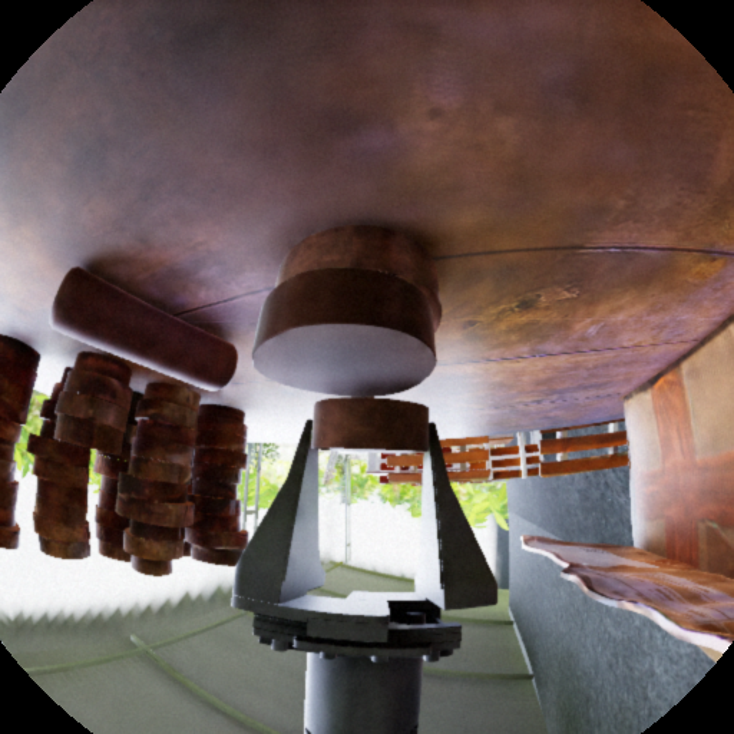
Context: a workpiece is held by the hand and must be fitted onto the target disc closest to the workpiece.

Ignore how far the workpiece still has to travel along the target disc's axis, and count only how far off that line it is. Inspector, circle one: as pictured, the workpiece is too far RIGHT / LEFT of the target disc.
Right

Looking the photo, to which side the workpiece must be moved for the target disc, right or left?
Left

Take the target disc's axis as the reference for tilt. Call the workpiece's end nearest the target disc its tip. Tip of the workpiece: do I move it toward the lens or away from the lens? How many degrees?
Away from the lens, 5°

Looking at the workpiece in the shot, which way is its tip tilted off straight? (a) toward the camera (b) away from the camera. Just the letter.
a

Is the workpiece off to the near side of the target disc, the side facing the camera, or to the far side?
far

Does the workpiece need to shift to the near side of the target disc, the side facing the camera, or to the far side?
near

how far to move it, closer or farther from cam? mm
closer, 34.2 mm
